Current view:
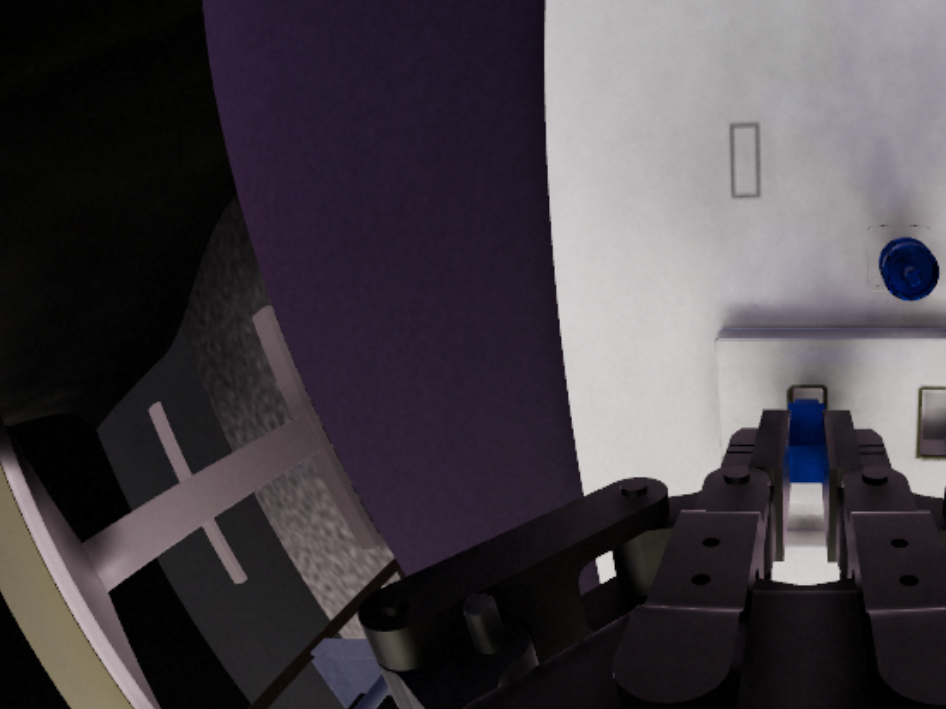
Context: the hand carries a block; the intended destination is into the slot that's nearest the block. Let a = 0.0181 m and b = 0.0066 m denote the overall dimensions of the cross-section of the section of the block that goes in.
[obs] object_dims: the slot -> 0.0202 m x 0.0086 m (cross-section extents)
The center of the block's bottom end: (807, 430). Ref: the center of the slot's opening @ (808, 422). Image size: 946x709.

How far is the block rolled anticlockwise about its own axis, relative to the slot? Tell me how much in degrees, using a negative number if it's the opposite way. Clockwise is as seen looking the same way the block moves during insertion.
1
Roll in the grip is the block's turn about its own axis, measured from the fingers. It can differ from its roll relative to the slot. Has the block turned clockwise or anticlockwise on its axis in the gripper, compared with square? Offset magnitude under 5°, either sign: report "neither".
neither
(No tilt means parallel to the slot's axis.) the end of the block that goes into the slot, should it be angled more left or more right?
right
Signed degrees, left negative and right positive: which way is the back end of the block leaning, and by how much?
+3°
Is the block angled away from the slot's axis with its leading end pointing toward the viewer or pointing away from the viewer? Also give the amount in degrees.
away, 5°
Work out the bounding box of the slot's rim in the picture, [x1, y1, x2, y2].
[791, 388, 823, 455]
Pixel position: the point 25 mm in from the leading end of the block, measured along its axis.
(808, 463)
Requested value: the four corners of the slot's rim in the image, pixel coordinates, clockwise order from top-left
(791, 388), (823, 388), (823, 455), (793, 455)
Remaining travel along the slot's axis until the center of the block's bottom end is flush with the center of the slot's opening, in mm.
4 mm
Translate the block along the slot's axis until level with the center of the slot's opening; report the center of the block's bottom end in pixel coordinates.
(808, 424)
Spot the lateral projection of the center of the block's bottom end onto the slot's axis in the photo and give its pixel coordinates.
(807, 428)
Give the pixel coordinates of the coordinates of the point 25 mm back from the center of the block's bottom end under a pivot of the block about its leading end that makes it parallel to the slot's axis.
(801, 470)
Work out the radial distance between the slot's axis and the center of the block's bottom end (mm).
0 mm
